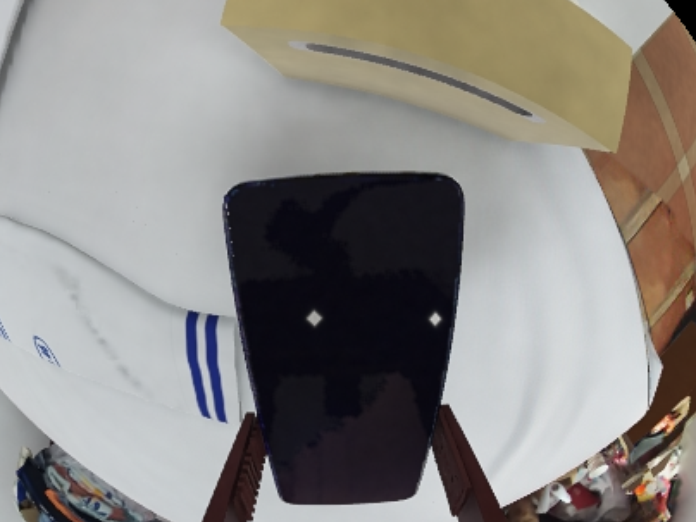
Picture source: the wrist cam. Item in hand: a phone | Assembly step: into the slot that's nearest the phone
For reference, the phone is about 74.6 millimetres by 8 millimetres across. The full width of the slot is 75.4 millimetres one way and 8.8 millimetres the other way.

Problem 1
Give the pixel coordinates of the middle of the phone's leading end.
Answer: [343, 171]
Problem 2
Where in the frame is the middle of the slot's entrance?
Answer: [426, 73]
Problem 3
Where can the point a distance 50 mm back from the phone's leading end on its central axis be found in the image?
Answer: [349, 327]
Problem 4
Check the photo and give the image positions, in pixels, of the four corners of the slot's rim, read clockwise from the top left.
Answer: [303, 42], [536, 115], [523, 116], [307, 50]
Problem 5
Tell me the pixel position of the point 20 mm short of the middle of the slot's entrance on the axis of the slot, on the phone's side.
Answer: [412, 131]
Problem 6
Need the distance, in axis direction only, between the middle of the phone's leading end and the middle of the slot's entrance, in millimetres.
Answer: 37 mm
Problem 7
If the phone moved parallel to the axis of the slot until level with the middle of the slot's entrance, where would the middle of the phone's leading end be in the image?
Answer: [371, 51]
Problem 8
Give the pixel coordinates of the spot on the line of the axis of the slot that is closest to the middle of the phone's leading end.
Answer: [398, 183]
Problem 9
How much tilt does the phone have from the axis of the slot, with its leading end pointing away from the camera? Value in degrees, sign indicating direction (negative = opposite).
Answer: +5
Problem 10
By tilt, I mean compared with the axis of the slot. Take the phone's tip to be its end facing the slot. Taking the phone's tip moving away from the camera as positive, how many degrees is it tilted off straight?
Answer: 5°
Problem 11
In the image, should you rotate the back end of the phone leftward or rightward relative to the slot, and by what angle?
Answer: Leftward, 16°
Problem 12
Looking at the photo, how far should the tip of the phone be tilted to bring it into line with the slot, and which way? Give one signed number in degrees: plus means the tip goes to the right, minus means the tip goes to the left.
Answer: 16°
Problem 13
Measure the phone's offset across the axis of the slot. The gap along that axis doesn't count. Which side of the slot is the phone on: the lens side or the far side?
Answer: the lens side
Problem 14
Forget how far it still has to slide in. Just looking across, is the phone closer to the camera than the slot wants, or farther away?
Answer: closer
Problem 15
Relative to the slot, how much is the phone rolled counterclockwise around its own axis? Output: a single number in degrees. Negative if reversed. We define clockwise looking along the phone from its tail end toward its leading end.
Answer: -4
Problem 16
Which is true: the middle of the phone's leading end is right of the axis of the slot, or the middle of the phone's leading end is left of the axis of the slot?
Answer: left
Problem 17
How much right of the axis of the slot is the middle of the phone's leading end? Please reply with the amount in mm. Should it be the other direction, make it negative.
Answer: -17
